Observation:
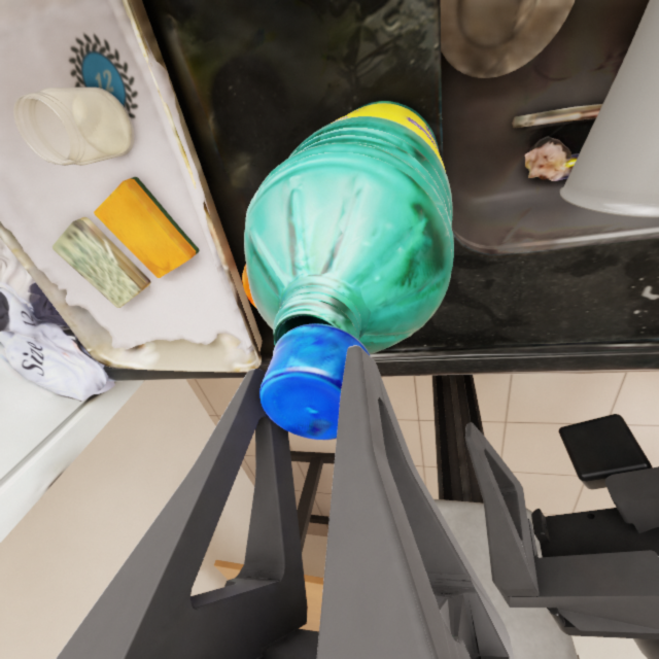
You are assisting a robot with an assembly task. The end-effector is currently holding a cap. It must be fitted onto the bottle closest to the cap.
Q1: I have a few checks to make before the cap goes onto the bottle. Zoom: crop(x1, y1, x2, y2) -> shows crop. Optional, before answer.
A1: crop(190, 300, 400, 510)
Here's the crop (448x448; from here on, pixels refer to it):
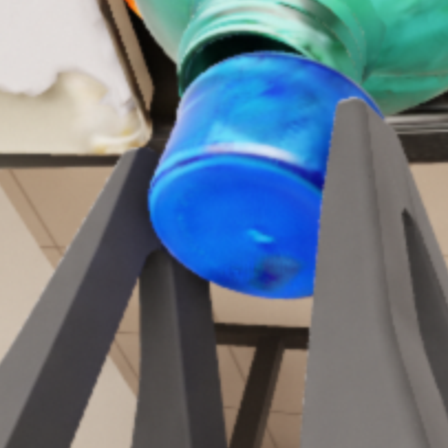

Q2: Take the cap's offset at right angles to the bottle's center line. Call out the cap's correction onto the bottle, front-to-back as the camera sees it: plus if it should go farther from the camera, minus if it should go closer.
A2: -4.2 mm

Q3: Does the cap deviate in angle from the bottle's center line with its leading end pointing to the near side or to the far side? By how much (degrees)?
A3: 0°
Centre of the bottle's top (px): (257, 99)
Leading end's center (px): (284, 136)
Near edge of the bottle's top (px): (279, 34)
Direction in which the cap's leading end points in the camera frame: [0.19, -0.59, 0.78]
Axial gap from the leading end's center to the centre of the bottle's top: 1.7 mm
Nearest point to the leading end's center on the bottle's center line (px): (255, 105)
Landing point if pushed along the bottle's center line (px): (286, 129)
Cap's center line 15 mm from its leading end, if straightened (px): (262, 205)
